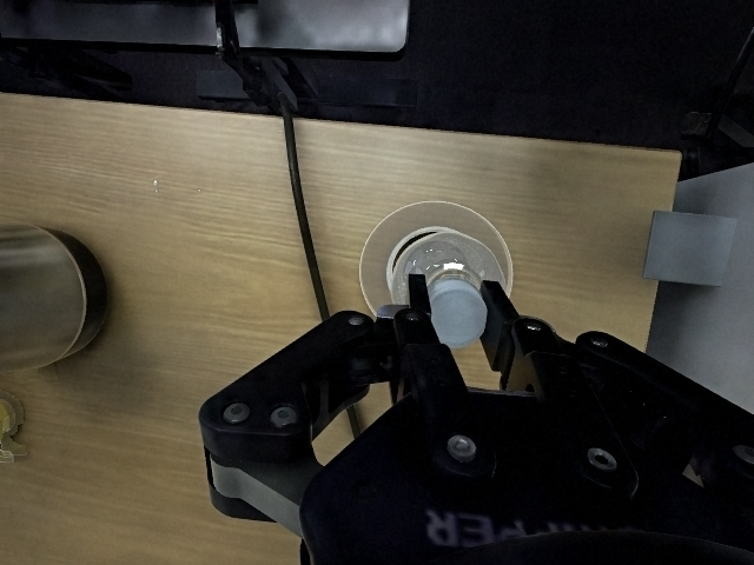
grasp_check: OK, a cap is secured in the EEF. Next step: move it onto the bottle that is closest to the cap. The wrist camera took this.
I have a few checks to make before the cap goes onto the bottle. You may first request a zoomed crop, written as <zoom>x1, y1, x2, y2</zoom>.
<zoom>390, 250, 520, 380</zoom>
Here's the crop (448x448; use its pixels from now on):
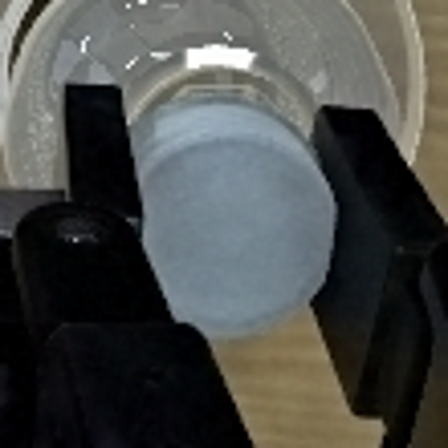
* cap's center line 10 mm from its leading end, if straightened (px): (215, 217)

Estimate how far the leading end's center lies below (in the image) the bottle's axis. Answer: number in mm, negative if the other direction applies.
+4.0
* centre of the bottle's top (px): (223, 167)

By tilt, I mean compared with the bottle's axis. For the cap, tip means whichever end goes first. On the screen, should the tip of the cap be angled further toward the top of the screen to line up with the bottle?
No
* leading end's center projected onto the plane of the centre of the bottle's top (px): (205, 198)
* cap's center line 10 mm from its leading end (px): (222, 232)

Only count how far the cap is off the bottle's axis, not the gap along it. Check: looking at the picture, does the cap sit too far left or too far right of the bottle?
Too far left
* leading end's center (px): (208, 204)
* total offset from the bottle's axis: 4.6 mm
